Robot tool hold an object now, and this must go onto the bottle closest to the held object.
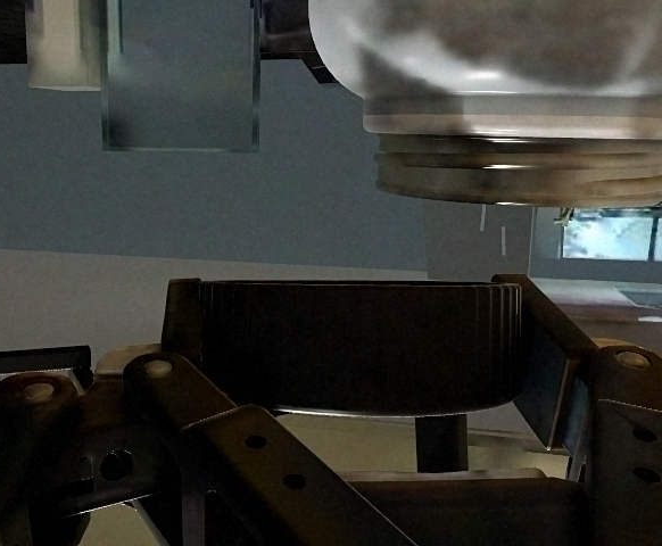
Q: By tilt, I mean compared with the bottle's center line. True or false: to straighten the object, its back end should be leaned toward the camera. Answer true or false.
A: false
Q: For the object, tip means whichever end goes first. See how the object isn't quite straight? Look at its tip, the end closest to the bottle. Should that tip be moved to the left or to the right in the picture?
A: Right
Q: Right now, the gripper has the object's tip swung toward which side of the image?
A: Left
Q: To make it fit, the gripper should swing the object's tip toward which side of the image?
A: Right
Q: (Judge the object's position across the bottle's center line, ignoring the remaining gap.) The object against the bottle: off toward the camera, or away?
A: toward the camera
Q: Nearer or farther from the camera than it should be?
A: nearer
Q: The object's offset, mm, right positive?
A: -31.3 mm
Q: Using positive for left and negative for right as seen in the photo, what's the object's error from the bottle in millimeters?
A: +31.3 mm
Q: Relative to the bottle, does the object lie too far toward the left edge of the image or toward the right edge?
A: It lies too far toward the left edge.
